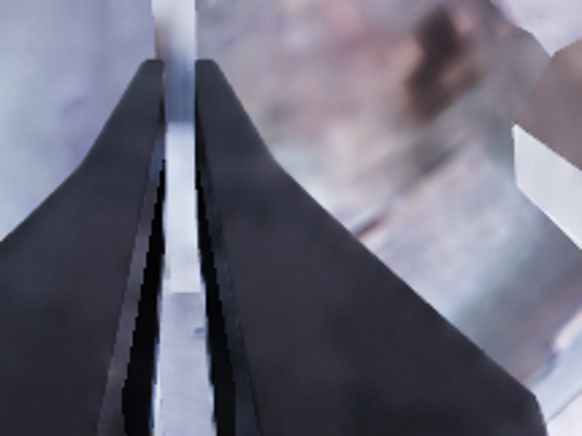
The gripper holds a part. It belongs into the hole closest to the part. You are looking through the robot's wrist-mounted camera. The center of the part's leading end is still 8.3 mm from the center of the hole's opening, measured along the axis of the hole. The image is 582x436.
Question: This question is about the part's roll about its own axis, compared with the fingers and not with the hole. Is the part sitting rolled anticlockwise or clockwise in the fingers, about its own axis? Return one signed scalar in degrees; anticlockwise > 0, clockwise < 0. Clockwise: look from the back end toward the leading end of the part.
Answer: 0
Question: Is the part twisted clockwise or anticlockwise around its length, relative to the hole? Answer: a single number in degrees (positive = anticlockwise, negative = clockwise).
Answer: -5
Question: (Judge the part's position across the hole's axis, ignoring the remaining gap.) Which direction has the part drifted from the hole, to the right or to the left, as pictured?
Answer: It has drifted to the left.
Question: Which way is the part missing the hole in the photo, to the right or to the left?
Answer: It's missing it to the left.
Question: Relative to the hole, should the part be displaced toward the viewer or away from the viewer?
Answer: Toward the viewer
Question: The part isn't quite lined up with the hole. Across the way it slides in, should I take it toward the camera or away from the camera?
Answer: toward
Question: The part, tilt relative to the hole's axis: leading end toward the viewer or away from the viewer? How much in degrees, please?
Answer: 3° toward
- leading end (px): x=186, y=288
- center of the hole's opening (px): x=216, y=318
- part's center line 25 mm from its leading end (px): x=185, y=213
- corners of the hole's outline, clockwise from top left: x=186, y=305, x=242, y=300, x=247, y=330, x=189, y=336
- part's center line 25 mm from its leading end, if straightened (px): x=186, y=218
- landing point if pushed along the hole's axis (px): x=186, y=307
